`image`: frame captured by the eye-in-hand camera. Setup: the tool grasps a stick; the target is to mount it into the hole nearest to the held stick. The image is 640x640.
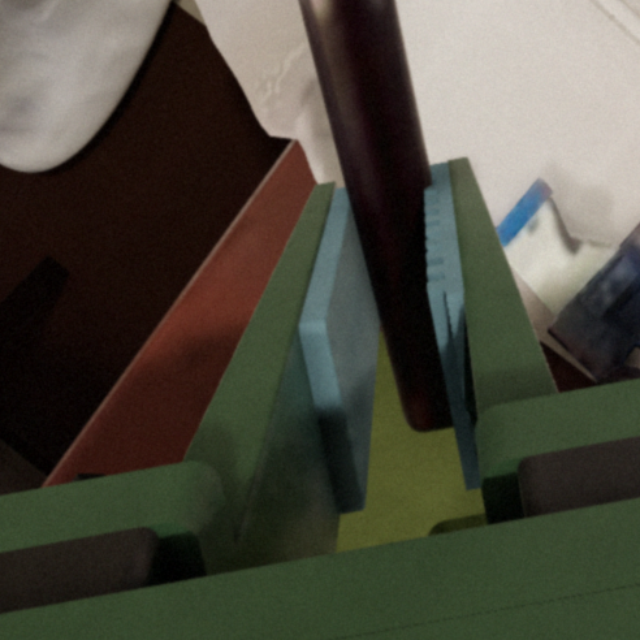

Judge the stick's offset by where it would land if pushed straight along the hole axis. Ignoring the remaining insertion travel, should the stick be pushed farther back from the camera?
No.
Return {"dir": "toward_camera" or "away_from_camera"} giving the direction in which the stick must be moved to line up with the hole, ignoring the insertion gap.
{"dir": "toward_camera"}
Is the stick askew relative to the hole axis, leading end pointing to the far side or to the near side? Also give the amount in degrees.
15.7° to the far side
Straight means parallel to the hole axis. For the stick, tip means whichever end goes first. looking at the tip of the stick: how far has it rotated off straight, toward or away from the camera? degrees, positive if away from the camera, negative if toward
+15.7°
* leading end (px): (442, 414)
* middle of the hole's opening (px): (467, 541)
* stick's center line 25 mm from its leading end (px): (417, 304)
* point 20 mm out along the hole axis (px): (445, 431)
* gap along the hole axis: 17.5 mm
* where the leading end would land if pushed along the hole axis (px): (460, 504)
